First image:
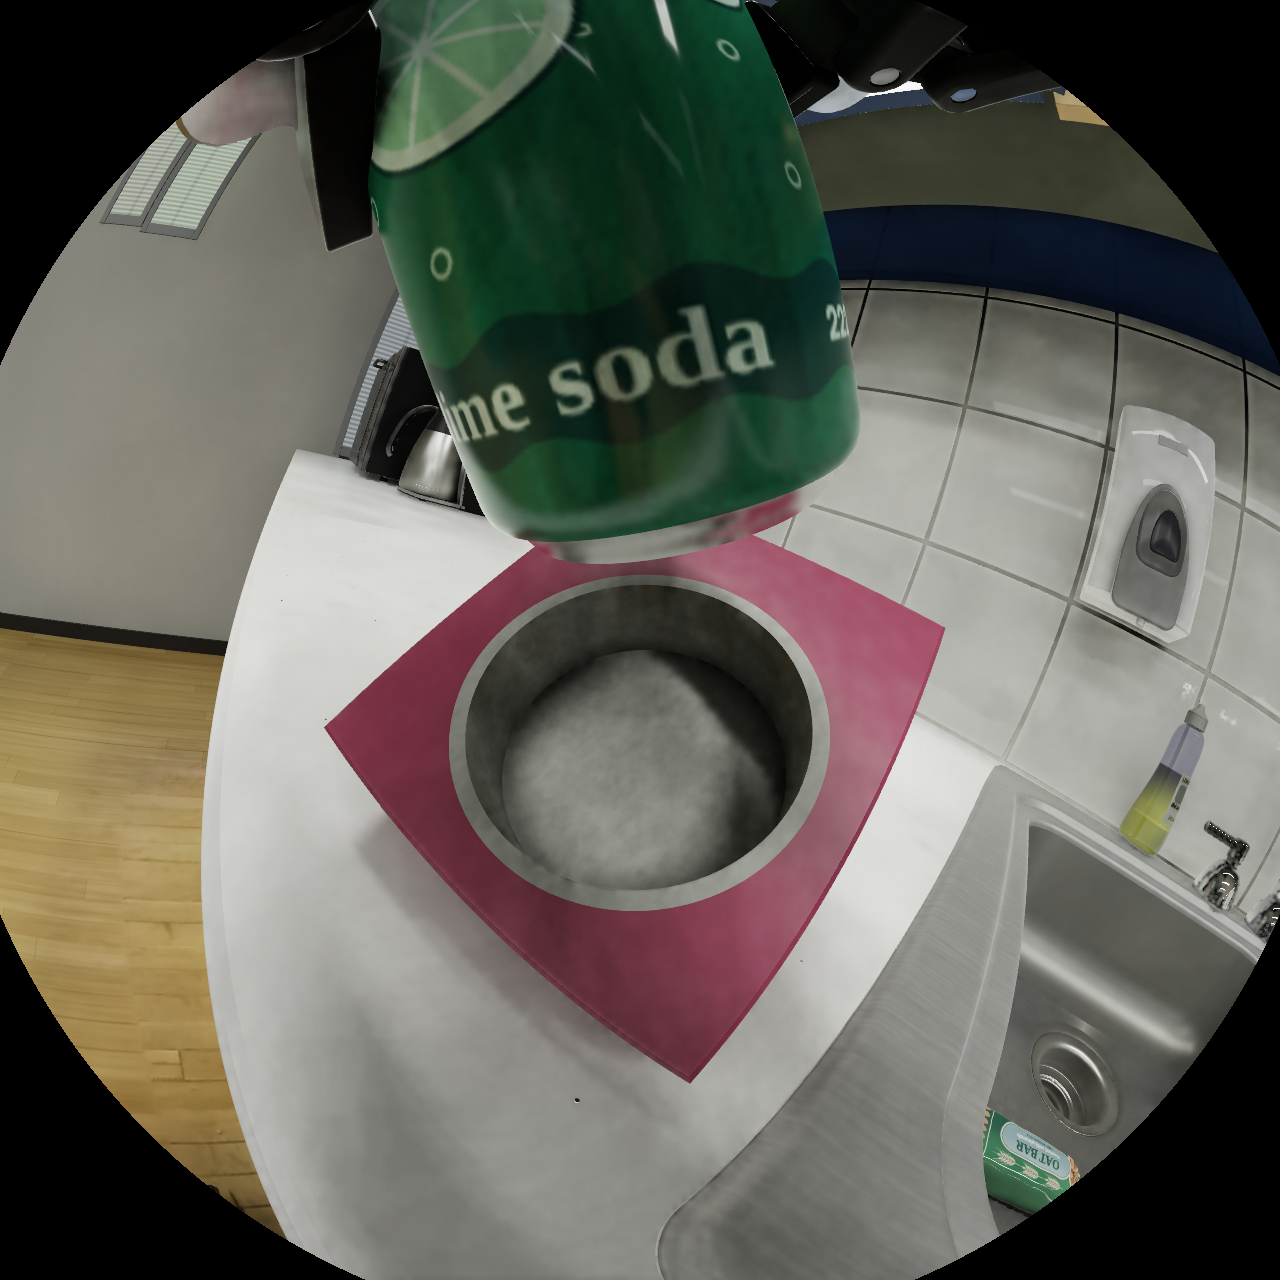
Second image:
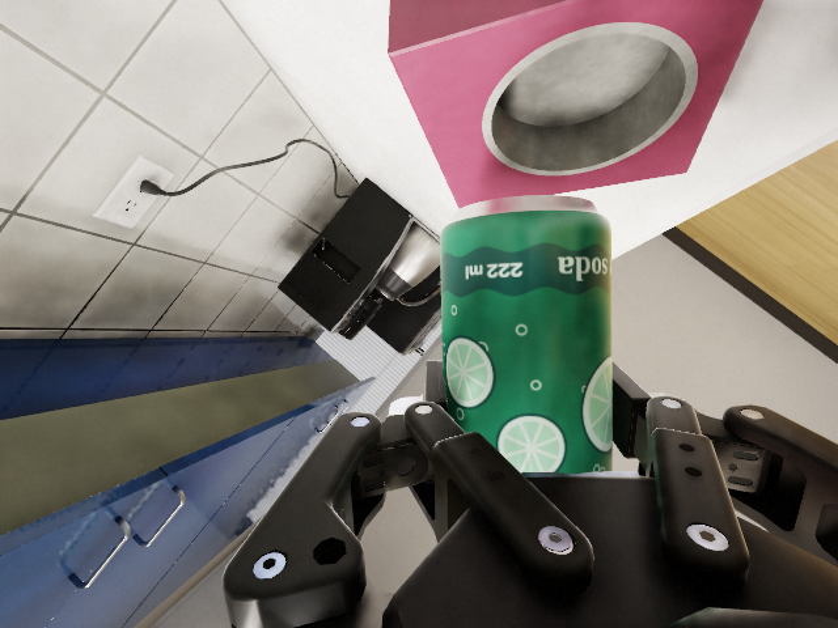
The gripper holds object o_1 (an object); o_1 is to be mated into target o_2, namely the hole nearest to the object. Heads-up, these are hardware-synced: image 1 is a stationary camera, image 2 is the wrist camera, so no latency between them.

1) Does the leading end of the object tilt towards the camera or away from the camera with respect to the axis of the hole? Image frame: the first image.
Towards
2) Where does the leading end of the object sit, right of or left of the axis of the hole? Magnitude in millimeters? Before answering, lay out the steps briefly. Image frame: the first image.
Leading end at [677, 490], hole at [635, 710]
Gap along the axis ≈ 28.9 mm
Pushed straight in, it lands at [678, 612]
Its miss has a component of 46.6 px right
Scale that way ≈ 5.39 px/mm
Offset = 46.6 / 5.39 = 8.6 mm
Answer: Right, 8.6 mm
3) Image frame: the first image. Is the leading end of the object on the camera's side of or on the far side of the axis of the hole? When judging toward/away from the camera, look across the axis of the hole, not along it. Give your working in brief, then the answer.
The first image: leading end at [677, 490], hole at [635, 710]
The second image: leading end at [521, 210], hole at [581, 116]
Let g be the gap along the axis, d the offset away from the first image's camera, and s the offset to the right in the first image
s ≈ 8.6 mm
In the first image it looks 33.0 mm out along the axis: 0.51 g + 0.85 d - 0.09 s = 33.0
In the second image it looks 25.2 mm out along the axis: 0.77 g + 0.34 d - 0.54 s = 25.2
Solving: g = 28.9 mm, d = 22.4 mm
Answer: Far side
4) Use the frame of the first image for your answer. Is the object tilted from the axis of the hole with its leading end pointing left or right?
Right
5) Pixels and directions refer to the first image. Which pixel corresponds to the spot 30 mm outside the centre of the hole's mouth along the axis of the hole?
[619, 585]
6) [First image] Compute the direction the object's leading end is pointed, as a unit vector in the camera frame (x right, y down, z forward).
[0.26, 0.78, 0.57]
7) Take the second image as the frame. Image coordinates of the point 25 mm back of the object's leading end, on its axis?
[522, 280]
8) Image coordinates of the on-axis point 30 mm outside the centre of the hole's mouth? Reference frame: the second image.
[590, 191]
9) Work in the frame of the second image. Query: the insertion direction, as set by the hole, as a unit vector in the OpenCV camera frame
[0.01, -0.96, 0.29]
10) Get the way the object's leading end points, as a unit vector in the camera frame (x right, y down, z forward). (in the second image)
[-0.02, -1.00, -0.03]
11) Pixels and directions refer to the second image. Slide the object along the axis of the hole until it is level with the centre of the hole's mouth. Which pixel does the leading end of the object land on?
[516, 143]
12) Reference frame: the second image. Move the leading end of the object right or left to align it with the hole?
Right
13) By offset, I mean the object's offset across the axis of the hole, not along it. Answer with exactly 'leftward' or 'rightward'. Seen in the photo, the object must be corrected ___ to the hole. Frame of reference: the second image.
rightward
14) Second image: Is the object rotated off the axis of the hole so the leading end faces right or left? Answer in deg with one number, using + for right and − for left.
5
